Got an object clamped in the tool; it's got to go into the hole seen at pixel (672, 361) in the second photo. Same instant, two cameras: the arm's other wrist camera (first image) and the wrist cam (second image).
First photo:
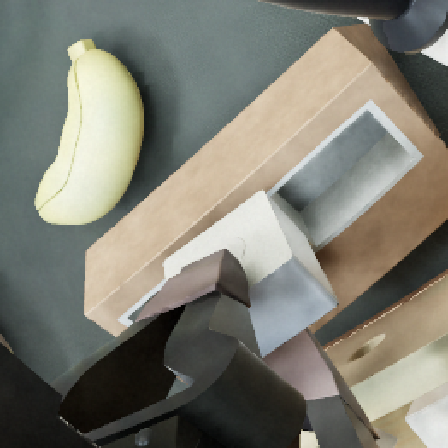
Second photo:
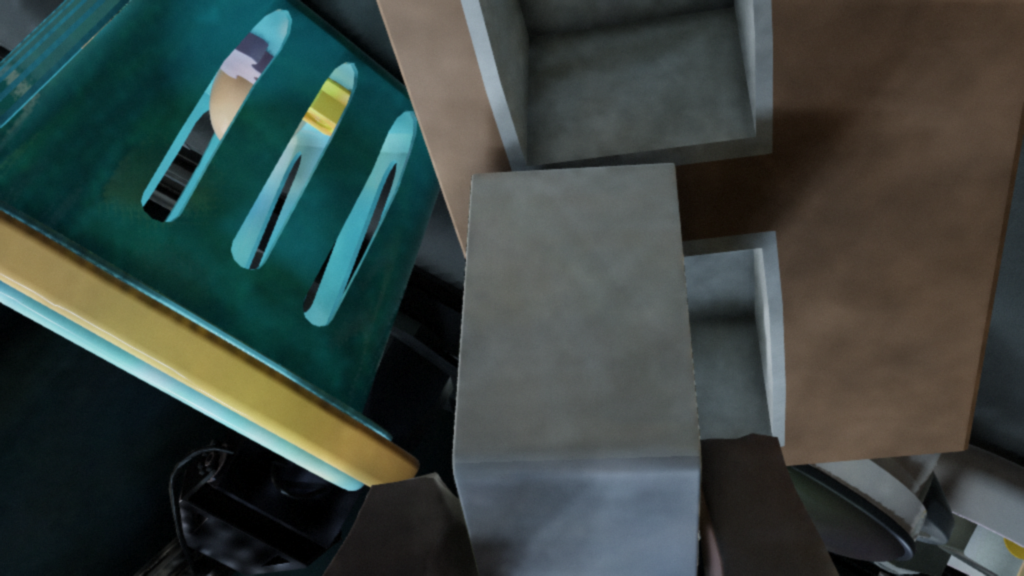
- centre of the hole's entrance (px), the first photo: (200, 301)
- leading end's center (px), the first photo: (234, 248)
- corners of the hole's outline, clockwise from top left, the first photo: (125, 317), (220, 238), (275, 283), (182, 356)
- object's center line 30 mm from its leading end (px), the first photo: (253, 306)
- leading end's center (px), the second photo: (582, 277)
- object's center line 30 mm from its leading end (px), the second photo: (585, 503)
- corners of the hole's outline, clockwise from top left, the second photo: (550, 271), (765, 247), (775, 436), (598, 452)
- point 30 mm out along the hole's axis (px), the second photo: (690, 572)
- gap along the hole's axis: 3 mm
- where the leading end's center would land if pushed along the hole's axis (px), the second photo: (581, 260)
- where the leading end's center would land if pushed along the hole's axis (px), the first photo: (232, 243)
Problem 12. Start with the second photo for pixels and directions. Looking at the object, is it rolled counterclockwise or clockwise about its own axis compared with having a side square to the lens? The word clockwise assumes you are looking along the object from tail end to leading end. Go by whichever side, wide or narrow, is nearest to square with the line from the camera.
counterclockwise
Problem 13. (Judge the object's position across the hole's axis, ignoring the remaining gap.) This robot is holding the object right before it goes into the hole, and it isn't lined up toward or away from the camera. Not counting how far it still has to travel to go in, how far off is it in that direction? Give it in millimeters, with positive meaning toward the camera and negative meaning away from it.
+21 mm
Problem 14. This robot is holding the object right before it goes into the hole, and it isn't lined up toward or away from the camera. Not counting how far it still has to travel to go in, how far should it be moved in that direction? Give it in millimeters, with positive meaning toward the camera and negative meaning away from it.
-21 mm
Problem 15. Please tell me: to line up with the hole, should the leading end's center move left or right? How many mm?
right, 11 mm
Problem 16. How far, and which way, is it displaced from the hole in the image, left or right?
11 mm left
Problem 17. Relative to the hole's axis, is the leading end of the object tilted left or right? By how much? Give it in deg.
0°
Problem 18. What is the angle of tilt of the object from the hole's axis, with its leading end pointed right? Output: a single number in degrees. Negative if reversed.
0
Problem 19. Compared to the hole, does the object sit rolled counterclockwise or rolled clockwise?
clockwise
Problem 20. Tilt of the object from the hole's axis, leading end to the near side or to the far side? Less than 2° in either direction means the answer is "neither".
neither
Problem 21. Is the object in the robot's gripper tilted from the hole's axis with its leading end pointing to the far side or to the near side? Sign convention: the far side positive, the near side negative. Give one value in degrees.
0
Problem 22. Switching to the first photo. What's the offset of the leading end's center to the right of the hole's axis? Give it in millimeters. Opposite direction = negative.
14
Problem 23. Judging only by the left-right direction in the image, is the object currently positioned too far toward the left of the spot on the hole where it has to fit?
No
